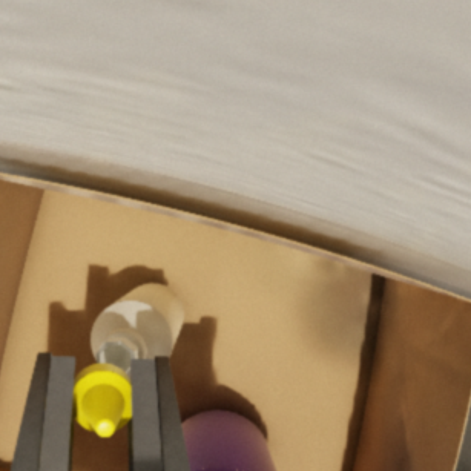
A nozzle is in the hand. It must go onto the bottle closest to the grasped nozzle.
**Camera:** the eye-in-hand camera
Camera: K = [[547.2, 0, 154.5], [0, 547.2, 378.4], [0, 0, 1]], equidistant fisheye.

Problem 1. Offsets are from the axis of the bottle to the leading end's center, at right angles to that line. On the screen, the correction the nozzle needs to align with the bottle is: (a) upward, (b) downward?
(a) upward
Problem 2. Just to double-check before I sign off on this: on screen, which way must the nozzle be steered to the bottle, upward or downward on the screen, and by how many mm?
Upward, 4 mm
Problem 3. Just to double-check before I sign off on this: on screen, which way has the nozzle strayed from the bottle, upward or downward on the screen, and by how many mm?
Downward, 4 mm
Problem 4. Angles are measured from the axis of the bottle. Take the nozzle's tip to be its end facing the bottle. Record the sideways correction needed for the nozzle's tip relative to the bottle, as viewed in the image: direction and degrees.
Right, 13.2°
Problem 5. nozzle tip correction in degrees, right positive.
13.2
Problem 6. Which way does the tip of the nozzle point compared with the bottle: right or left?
Left
